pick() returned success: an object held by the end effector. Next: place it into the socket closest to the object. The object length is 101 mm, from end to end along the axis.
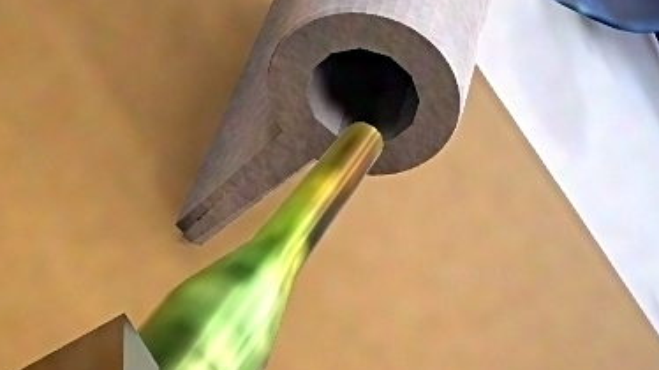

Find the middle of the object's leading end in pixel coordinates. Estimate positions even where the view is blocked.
(363, 140)
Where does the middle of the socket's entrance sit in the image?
(362, 97)
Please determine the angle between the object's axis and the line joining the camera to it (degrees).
38
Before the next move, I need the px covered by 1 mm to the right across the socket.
12.7
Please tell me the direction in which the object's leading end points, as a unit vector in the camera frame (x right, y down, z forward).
[0.46, -0.57, 0.68]
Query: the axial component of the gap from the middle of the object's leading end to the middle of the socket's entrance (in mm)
6.6
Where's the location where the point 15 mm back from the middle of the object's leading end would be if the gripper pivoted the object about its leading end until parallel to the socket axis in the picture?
(322, 268)
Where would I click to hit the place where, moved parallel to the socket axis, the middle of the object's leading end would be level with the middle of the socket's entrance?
(380, 90)
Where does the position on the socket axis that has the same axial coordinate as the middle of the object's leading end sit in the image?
(345, 146)
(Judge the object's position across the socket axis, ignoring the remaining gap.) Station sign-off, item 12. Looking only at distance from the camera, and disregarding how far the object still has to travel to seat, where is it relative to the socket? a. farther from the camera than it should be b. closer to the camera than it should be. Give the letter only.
b
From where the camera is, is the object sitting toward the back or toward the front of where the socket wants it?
front
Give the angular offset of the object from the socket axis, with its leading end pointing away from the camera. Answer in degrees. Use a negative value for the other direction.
2
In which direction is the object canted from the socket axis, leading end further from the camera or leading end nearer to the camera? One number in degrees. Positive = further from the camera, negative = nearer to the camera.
2
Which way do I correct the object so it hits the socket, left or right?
left
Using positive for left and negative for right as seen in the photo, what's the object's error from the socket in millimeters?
-1.2 mm
